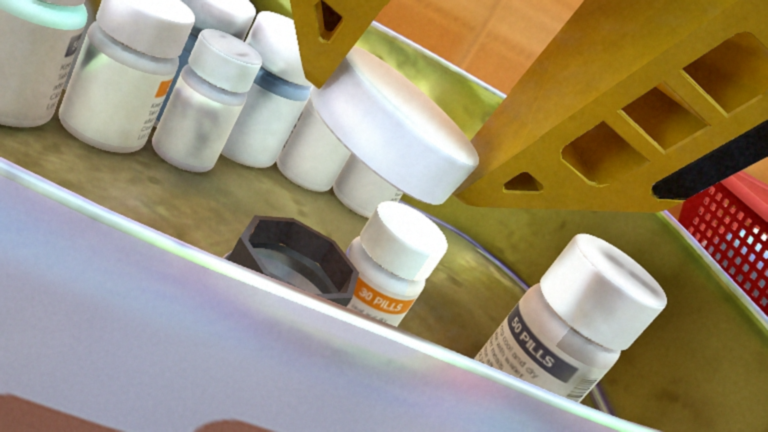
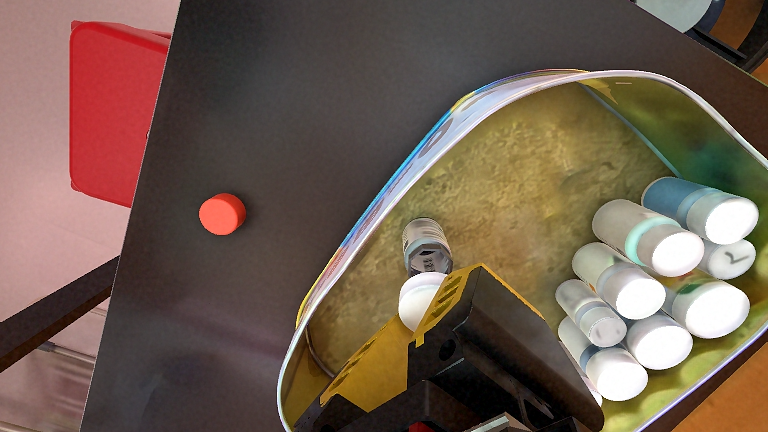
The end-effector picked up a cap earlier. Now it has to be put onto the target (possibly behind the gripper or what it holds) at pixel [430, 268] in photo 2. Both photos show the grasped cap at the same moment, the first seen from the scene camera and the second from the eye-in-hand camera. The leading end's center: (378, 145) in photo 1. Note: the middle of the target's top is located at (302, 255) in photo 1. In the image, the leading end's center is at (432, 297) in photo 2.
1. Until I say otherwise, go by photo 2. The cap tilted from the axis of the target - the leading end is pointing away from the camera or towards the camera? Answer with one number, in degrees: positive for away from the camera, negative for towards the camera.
-8

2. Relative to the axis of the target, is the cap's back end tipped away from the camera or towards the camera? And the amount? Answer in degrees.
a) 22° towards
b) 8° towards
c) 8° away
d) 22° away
c

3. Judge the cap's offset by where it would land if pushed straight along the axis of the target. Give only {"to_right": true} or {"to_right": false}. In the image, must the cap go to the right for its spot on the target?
{"to_right": true}

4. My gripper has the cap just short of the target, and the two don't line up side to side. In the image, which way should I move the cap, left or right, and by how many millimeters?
Right, 2.2 mm

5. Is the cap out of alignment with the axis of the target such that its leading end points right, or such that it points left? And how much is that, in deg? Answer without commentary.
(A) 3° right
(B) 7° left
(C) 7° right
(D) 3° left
C

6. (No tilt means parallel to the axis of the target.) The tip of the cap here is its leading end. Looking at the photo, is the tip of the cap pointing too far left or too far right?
It's pointing too far right.
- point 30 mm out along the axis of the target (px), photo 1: (371, 137)
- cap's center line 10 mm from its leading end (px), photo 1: (412, 105)
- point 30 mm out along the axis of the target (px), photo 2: (437, 297)
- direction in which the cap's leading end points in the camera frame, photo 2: [0.11, -0.47, 0.87]
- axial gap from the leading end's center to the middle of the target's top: 29.9 mm
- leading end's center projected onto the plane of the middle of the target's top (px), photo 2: (426, 269)
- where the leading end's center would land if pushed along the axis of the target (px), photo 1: (308, 262)

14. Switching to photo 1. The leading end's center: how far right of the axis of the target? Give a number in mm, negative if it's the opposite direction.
1.8

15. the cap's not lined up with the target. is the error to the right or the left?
to the right
